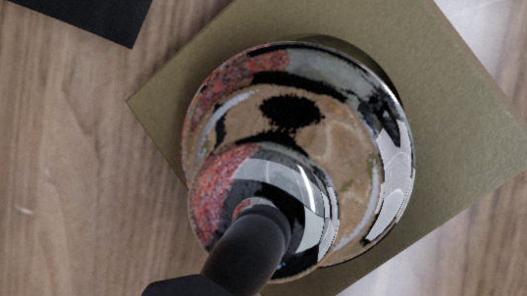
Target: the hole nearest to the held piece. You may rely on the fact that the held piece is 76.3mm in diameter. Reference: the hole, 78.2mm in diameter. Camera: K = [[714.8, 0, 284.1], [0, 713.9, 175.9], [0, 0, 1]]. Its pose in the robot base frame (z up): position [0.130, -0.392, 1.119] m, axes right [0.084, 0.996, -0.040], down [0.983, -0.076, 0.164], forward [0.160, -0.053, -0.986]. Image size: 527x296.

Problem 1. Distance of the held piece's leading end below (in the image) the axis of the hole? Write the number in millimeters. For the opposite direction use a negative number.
6.2
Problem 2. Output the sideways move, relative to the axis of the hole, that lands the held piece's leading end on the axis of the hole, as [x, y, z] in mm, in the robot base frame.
[-3.4, -10.3, -3.5]
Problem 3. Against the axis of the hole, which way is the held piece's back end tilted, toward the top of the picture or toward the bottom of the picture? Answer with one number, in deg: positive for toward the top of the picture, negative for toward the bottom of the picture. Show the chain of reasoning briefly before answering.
Leading end at (295, 159)
50 mm back along its center line: (258, 221)
If it were straight, that would be at (230, 184)
The difference has a component of 43.9 px toward the bottom of the picture
At about 3.89 px/mm, that's 43.9 / 3.89 = 11.3 mm
Its back end leans asin(11.3 / 50) = 13° that way, so its leading end points toward the top of the picture
Final answer: -13
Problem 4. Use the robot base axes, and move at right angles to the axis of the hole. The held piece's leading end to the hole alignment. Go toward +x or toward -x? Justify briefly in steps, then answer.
Move toward the bottom of the picture ≈ -6.2 mm, along [0.96, 0.25, 0.11]
Move further from the camera ≈ 9.6 mm, along [0.27, -0.92, -0.29]
x: -6.2 × 0.96 + 9.6 × 0.27 = -3.4 mm
Final answer: -x
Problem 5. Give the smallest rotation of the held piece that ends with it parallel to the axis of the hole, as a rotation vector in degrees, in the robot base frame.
[7, -11, -3]
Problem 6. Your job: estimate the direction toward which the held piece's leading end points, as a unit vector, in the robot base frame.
[-0.17, 0.18, -0.97]
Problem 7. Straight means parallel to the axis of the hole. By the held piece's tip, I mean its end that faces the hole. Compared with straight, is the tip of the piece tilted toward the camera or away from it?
The tip is tilted 4° away from the camera.
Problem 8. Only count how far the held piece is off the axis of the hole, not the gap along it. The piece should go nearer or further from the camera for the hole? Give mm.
Further, 9.6 mm.
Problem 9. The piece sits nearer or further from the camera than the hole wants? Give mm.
Nearer, 9.6 mm.
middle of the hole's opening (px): (305, 137)
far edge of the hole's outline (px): (218, 167)
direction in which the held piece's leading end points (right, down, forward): [0.21, -0.34, 0.92]
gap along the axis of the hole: 43.0 mm
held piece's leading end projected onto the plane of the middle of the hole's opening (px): (333, 145)
